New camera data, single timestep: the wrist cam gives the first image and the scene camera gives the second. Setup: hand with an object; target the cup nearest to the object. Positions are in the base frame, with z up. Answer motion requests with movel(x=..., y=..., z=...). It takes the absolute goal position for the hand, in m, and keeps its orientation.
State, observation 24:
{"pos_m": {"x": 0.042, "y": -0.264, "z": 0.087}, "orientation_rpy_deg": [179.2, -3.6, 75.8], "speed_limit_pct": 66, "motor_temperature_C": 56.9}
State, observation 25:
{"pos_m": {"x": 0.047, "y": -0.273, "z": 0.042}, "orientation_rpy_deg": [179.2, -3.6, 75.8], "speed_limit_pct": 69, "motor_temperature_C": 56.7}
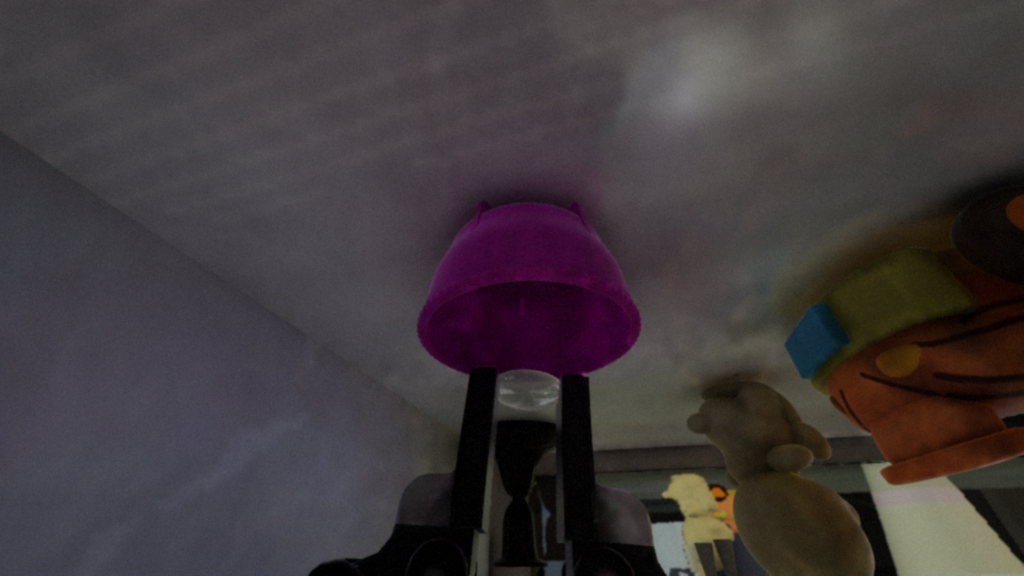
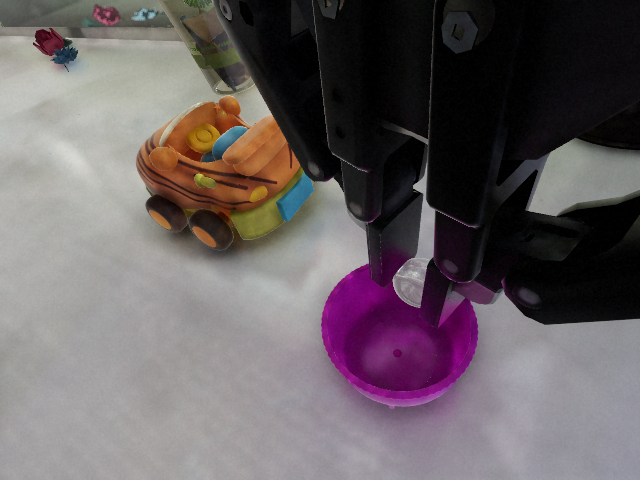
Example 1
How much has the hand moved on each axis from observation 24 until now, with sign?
{"x": 0.005, "y": -0.009, "z": -0.045}
